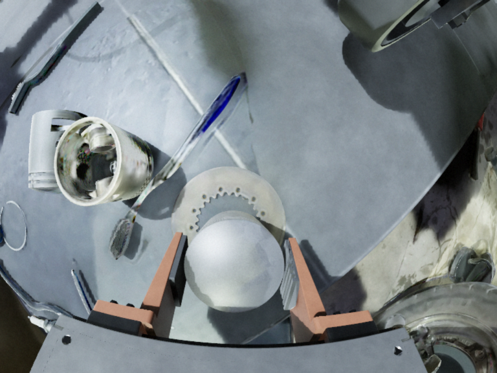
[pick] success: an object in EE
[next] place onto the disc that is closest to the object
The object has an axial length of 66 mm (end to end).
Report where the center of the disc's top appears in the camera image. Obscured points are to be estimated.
(228, 225)
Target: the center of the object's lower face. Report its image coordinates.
(233, 245)
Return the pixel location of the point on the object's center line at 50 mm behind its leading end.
(234, 263)
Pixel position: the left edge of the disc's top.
(170, 224)
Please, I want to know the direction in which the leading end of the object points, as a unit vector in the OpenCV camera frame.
[-0.07, 0.03, 1.00]
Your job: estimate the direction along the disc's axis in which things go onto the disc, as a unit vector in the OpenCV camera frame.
[-0.06, -0.02, 1.00]
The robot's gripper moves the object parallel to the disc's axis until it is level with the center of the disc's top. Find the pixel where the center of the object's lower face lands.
(233, 242)
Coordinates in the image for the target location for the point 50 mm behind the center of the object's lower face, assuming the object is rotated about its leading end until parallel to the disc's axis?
(233, 267)
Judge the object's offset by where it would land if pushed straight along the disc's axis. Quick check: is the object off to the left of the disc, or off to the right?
It's off to the right.
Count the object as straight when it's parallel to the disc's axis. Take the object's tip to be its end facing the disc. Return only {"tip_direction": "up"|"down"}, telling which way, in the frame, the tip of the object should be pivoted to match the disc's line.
{"tip_direction": "up"}
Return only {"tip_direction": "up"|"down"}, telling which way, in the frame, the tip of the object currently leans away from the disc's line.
{"tip_direction": "down"}
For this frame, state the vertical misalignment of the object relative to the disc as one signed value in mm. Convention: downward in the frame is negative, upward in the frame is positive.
-15.3 mm
